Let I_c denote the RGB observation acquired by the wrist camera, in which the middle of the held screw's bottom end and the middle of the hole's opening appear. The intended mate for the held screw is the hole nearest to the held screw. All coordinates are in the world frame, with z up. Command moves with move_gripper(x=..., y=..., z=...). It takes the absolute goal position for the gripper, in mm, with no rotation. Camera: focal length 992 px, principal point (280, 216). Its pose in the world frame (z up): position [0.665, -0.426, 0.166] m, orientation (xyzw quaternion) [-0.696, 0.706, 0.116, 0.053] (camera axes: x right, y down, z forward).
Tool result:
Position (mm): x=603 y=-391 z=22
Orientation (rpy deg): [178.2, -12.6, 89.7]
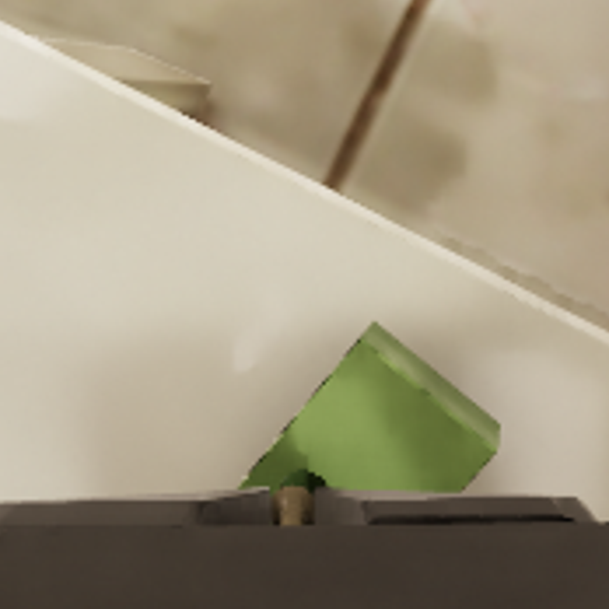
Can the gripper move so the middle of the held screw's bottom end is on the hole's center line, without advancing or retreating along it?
move_gripper(x=603, y=-392, z=22)

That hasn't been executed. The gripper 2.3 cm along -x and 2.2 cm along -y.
move_gripper(x=580, y=-413, z=22)

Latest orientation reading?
[178.2, -12.6, 89.7]
